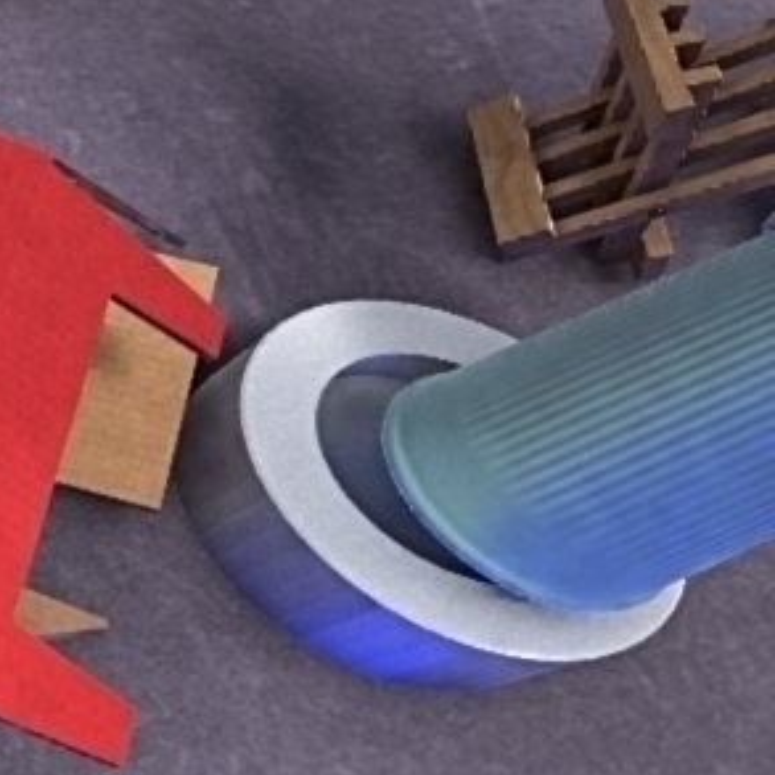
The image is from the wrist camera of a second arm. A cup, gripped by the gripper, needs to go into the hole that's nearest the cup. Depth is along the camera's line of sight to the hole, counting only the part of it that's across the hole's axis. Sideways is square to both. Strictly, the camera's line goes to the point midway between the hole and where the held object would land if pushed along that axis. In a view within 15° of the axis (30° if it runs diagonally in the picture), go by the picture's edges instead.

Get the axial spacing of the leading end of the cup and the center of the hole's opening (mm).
5.2
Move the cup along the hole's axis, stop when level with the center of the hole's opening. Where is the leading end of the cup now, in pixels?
(501, 496)
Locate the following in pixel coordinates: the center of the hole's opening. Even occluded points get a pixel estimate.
(457, 463)
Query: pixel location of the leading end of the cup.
(518, 488)
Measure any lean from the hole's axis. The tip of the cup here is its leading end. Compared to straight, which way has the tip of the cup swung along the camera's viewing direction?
Toward the camera
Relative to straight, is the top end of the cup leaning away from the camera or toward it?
It leans 4 degrees away from the camera.
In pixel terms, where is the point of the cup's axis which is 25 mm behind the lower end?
(613, 446)
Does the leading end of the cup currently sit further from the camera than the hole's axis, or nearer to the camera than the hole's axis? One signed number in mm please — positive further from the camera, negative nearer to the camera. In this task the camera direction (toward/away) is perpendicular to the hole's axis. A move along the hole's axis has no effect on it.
3.1
